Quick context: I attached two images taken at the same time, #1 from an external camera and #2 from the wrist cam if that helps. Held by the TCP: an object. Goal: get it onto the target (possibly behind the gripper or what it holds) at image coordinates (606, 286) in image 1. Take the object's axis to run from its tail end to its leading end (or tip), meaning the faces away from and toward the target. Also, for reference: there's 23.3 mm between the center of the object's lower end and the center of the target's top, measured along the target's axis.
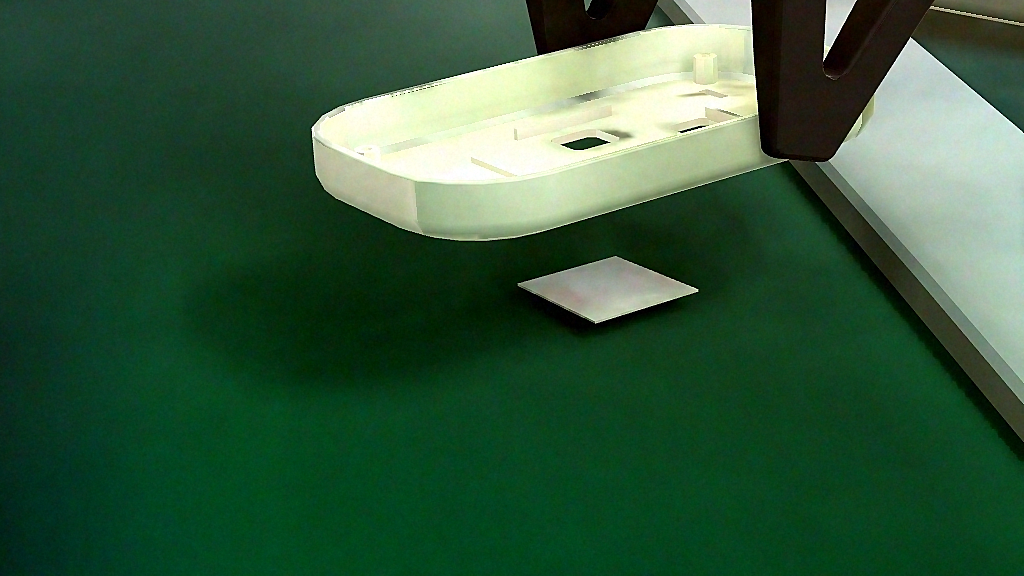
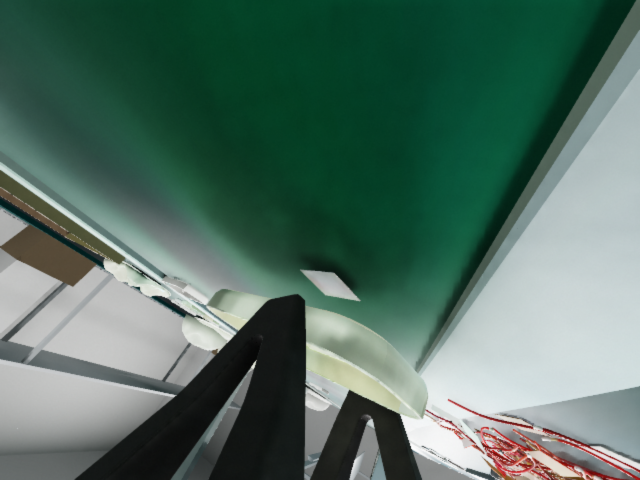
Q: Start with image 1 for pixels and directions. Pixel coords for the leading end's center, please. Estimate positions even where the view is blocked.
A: (600, 156)
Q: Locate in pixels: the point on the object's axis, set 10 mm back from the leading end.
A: (598, 101)
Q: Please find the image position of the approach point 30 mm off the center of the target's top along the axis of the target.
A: (602, 124)
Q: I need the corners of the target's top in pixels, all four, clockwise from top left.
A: (516, 284), (616, 253), (697, 289), (595, 322)
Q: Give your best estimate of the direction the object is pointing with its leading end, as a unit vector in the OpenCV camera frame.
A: [0.05, 0.93, 0.36]
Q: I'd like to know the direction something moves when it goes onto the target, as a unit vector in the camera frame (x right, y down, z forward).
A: [0.04, 0.93, 0.38]
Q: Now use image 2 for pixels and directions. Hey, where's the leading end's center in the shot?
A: (305, 328)
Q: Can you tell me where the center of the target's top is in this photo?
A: (329, 285)
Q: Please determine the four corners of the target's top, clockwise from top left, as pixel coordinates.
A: (299, 270), (334, 272), (360, 301), (325, 295)
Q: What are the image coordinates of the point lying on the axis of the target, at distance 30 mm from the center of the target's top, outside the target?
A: (299, 345)
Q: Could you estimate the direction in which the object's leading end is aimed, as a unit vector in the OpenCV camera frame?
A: [0.45, -0.75, 0.48]
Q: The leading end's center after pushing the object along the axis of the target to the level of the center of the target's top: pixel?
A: (328, 282)
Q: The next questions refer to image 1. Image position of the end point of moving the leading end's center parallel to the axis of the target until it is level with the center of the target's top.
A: (603, 280)
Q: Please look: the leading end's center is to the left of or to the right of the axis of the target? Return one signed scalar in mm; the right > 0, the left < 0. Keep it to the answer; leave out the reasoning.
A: 0
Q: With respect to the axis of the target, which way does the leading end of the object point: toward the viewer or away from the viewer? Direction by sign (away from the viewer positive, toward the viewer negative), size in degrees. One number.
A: -1
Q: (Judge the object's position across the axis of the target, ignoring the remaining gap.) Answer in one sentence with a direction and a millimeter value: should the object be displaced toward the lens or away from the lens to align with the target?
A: It should be displaced 3 mm toward the lens.
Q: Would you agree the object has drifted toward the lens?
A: No
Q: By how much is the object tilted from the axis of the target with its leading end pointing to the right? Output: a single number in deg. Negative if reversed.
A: 1
